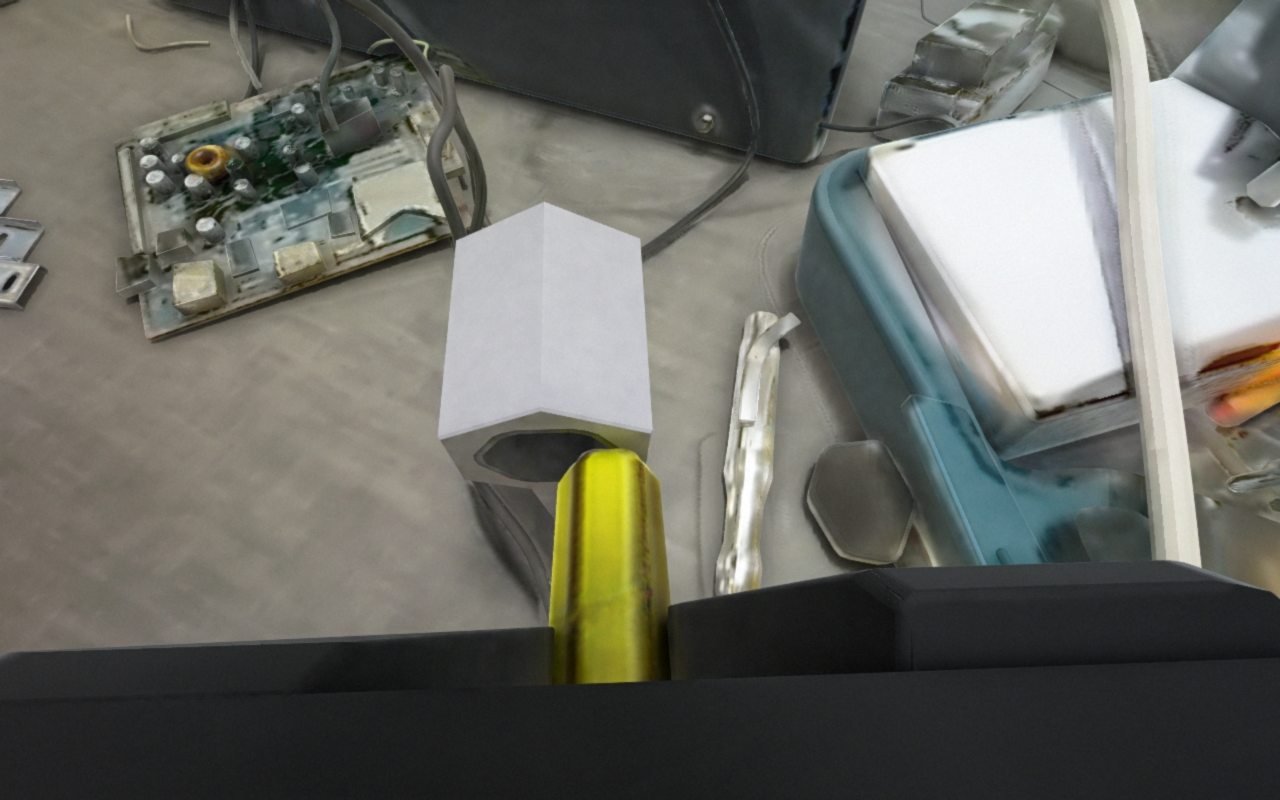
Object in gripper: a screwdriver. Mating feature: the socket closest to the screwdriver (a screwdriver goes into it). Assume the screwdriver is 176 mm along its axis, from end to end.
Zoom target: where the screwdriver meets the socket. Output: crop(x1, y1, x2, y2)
crop(340, 330, 800, 790)
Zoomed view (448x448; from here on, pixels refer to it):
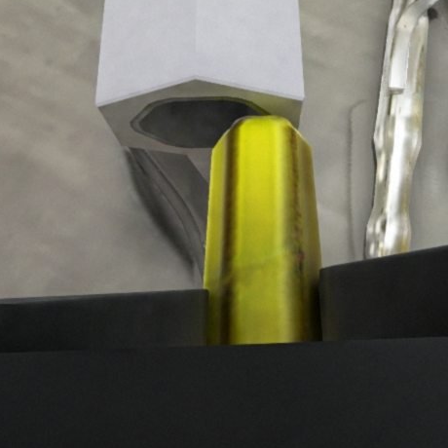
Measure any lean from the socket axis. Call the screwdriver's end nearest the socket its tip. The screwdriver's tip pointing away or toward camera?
away
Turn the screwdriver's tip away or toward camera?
toward
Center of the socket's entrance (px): (205, 124)
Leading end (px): (260, 128)
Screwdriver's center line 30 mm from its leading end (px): (264, 275)
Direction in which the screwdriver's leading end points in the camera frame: [-0.06, -0.77, 0.64]
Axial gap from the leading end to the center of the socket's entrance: 1.1 mm
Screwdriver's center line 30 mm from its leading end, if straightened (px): (265, 285)
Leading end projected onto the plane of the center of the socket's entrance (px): (260, 123)
